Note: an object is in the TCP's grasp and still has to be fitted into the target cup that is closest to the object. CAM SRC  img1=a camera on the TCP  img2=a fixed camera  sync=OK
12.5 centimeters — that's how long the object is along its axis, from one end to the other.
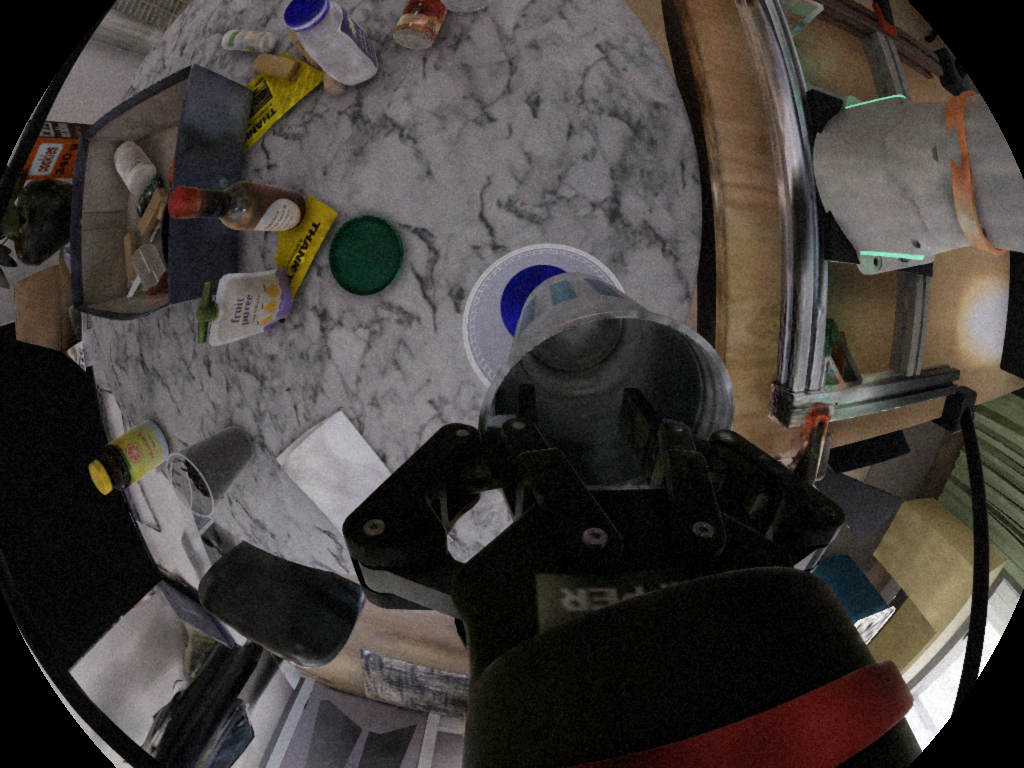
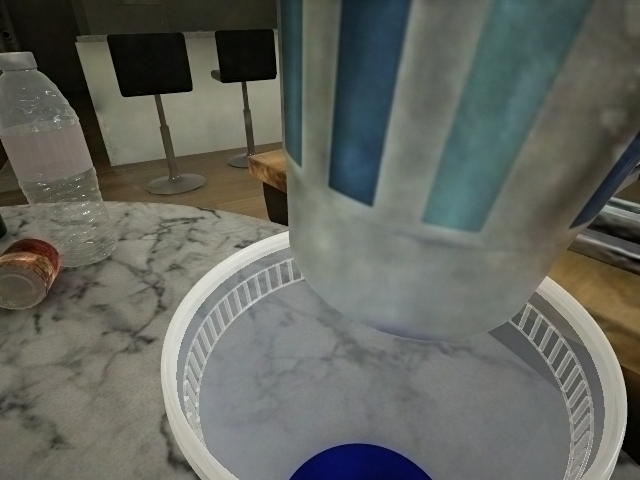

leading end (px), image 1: [572, 322]
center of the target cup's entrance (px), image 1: [548, 330]
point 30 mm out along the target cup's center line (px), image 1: [550, 340]
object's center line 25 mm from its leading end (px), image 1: [578, 337]
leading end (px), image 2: [401, 256]
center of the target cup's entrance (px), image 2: [377, 310]
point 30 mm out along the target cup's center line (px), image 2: [383, 214]
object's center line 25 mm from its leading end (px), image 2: [422, 184]
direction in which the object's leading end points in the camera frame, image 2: [-0.10, 0.79, 0.60]
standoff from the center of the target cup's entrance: 8.8 mm
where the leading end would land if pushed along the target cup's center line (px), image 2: [398, 280]
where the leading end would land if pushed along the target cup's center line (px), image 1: [571, 320]
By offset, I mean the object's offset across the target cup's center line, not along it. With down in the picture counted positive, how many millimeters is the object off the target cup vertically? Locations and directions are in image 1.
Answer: -7.5 mm
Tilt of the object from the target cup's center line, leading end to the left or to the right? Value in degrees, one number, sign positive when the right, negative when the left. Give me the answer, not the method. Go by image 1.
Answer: -2
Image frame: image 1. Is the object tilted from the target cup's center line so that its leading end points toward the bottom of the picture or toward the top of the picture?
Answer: up
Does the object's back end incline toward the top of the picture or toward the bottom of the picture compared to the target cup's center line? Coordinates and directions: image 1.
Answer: down
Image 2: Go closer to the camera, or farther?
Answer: Closer.
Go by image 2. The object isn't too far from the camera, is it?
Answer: Yes, it is.
